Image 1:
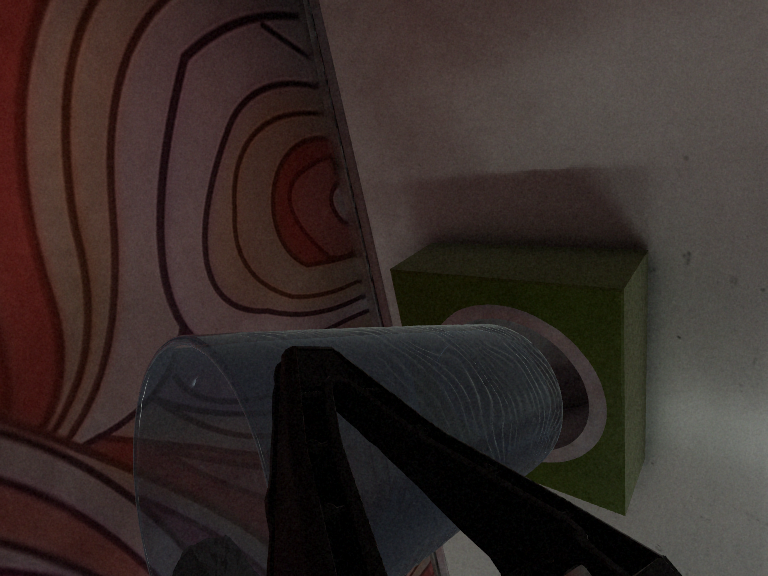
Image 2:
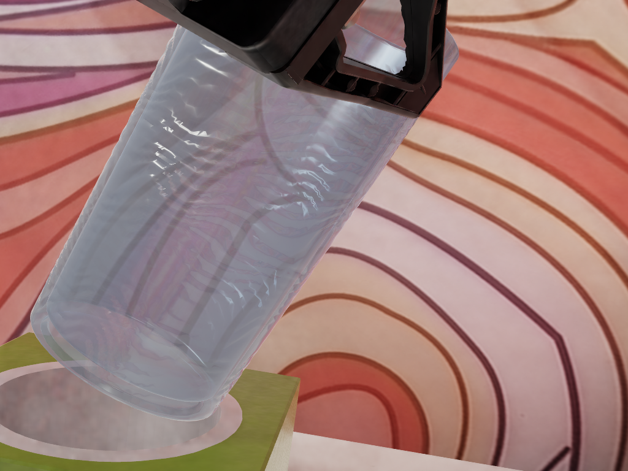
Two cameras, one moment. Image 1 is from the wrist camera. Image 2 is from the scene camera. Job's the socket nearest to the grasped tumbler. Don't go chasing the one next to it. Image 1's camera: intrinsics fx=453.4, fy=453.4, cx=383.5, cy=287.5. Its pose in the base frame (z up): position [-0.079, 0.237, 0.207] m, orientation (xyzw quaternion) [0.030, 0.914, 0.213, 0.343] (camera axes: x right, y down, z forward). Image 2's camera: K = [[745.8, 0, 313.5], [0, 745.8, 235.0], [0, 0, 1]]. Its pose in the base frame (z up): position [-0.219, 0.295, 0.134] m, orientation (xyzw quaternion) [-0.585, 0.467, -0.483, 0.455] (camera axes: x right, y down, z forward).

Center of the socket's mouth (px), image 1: (508, 386)
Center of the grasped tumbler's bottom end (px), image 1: (492, 396)
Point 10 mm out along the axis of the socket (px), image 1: (499, 398)
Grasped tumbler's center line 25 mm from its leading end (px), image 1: (461, 407)
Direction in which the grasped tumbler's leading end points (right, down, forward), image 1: [0.69, -0.02, 0.72]
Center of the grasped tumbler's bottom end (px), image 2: (125, 362)
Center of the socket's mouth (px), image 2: (109, 402)
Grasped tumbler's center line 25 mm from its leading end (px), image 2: (163, 297)
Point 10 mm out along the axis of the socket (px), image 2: (112, 373)
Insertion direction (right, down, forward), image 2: [-0.14, 0.98, 0.12]
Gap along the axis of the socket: 14.0 mm
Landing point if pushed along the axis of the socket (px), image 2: (120, 402)
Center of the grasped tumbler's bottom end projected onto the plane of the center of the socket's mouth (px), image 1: (505, 380)
